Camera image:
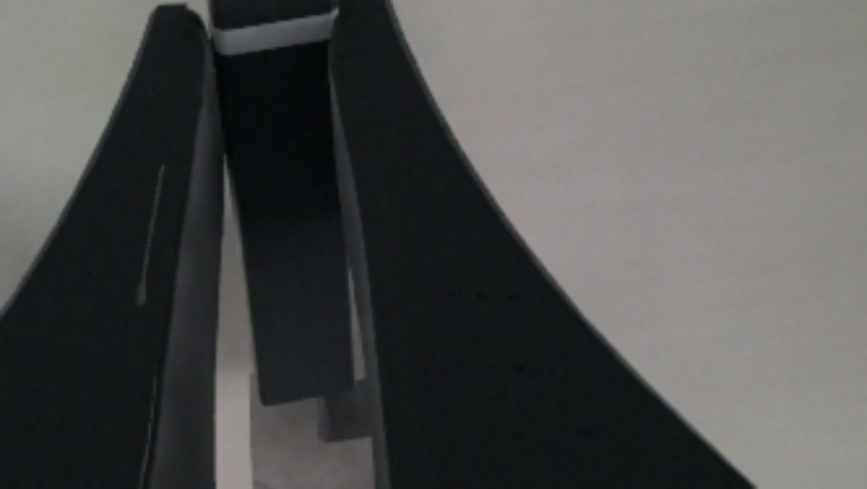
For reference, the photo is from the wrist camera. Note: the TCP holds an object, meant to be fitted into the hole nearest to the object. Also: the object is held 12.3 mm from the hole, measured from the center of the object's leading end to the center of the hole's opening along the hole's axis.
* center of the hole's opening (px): (366, 407)
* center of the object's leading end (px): (303, 377)
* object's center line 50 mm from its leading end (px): (276, 71)
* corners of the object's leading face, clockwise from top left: (250, 362), (342, 344), (358, 394), (261, 412)
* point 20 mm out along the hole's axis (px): (345, 308)
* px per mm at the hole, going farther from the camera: 5.5
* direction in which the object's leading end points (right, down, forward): [0.09, 0.81, 0.58]
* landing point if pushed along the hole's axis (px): (318, 436)
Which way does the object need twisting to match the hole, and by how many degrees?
Clockwise, 8°
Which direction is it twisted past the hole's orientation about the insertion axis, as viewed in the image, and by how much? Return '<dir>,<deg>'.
counterclockwise,8
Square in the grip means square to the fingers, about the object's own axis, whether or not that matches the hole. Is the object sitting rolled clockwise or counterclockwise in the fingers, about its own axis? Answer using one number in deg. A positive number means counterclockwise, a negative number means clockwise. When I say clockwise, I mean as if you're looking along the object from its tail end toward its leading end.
11
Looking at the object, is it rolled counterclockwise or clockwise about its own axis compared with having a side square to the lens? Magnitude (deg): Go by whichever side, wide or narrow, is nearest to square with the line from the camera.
counterclockwise, 8°
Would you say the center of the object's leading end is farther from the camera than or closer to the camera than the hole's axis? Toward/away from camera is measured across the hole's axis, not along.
closer
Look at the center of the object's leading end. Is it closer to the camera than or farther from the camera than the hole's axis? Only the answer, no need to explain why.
closer
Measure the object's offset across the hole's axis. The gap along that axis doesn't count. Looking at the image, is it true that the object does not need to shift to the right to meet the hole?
No
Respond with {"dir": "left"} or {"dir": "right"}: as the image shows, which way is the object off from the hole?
{"dir": "left"}
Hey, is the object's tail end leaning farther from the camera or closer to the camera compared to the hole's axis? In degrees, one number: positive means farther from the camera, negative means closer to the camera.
-1
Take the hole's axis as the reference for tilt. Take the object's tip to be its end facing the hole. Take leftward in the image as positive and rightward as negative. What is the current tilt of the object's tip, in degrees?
6°
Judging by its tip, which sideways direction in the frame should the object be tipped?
Right
